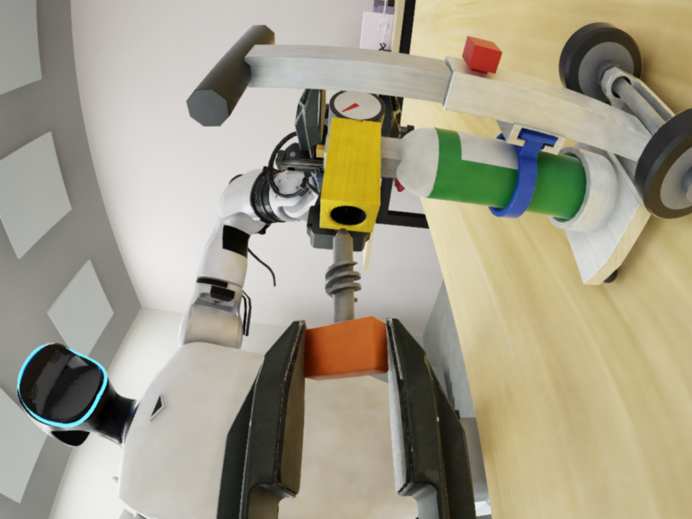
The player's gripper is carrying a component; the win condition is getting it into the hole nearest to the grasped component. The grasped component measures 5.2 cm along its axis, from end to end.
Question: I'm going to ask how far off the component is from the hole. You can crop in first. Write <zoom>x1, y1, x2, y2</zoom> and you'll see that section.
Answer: <zoom>260, 160, 420, 320</zoom>
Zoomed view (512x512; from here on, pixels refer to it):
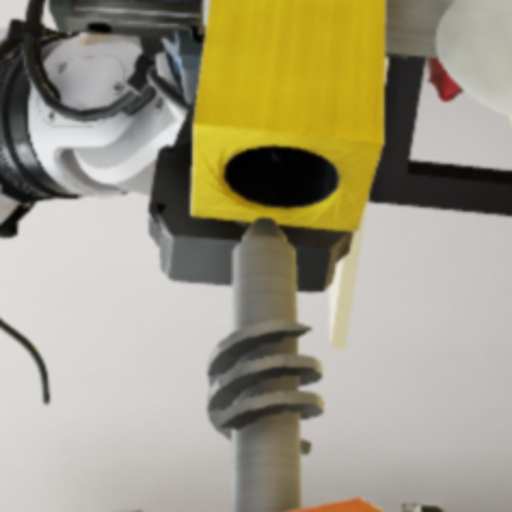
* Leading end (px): [264, 221]
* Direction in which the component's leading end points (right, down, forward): [-0.01, -0.87, 0.49]
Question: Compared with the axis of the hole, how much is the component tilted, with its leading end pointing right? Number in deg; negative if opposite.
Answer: -3.6
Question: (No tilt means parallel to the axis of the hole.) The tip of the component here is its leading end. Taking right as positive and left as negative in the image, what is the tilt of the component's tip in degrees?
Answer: -3.6°
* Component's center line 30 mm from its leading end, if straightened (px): [246, 477]
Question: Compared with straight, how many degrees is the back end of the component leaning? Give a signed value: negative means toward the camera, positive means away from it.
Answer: -3.8°
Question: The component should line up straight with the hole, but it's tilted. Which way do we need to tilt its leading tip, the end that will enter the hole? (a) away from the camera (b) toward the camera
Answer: b
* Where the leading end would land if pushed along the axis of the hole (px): [265, 198]
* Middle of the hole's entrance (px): [280, 181]
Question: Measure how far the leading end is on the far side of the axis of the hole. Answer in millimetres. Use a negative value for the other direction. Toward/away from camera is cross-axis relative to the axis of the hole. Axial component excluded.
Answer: 3.8
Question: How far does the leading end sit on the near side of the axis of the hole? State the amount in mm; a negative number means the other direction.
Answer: -3.8
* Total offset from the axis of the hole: 4.1 mm
